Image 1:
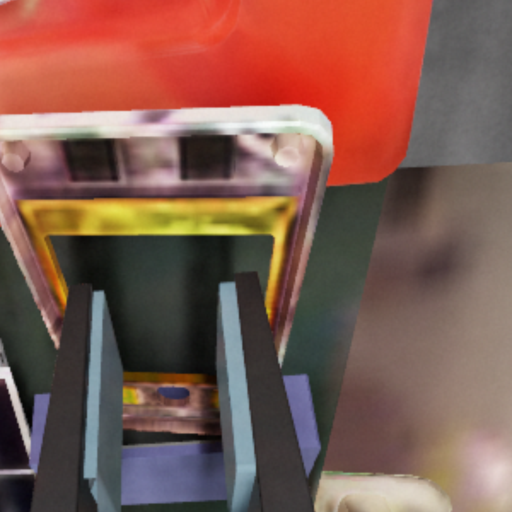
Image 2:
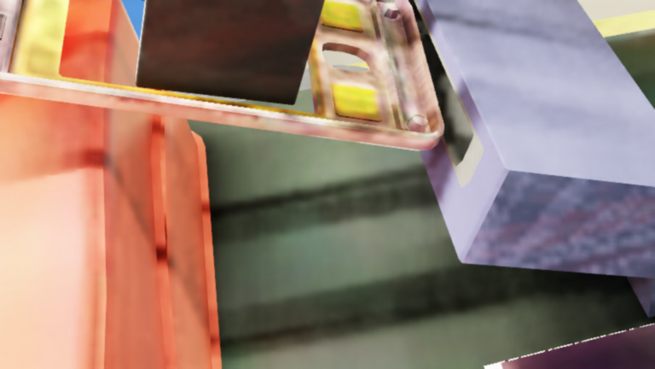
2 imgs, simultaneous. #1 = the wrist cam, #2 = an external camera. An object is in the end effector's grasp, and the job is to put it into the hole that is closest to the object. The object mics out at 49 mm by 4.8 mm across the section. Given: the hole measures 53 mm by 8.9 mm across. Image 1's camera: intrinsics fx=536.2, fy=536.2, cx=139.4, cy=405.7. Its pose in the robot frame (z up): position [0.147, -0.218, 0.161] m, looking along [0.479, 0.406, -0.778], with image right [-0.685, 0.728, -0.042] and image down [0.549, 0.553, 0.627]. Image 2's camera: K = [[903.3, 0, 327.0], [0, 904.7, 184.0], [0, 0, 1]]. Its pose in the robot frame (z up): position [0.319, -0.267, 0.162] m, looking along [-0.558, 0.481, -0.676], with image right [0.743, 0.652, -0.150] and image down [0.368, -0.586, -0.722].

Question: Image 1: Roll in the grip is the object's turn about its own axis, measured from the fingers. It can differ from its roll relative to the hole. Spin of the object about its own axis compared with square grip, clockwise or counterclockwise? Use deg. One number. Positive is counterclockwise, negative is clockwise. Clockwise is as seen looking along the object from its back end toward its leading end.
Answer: -6
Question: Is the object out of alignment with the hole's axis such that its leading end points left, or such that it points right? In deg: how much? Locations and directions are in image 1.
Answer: left, 1 deg
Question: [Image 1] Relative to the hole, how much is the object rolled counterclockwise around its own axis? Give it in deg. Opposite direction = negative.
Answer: -7
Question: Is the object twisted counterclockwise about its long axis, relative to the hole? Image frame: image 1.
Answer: no
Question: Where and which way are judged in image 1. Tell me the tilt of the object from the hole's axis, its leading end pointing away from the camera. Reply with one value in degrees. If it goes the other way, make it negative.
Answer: 1
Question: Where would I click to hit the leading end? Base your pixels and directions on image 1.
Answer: (176, 425)
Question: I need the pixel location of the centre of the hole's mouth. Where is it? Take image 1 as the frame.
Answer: (169, 428)
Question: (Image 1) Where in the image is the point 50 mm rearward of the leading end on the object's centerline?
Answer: (165, 323)
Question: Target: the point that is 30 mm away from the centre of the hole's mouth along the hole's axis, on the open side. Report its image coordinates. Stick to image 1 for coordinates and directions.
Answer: (159, 376)
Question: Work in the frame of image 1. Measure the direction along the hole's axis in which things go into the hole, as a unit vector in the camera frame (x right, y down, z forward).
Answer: [0.13, 0.45, 0.88]
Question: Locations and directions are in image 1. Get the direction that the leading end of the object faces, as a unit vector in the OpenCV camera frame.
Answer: [0.11, 0.45, 0.89]
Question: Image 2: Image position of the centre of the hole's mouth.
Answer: (432, 75)
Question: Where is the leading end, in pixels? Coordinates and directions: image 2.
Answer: (423, 69)
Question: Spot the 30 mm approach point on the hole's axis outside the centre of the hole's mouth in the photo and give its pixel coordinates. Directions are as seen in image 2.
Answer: (298, 55)
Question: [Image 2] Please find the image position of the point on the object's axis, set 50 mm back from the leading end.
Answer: (193, 31)
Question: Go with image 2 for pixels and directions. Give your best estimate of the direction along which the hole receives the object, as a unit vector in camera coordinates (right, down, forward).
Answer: [0.95, 0.10, 0.29]
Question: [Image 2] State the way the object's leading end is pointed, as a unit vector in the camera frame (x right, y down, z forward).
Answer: [0.95, 0.12, 0.28]
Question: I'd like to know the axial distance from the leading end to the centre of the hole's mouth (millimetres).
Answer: 1 mm
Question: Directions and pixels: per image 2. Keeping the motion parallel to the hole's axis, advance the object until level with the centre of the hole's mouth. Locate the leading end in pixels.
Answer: (429, 70)
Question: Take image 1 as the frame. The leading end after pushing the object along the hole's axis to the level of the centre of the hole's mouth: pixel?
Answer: (176, 427)
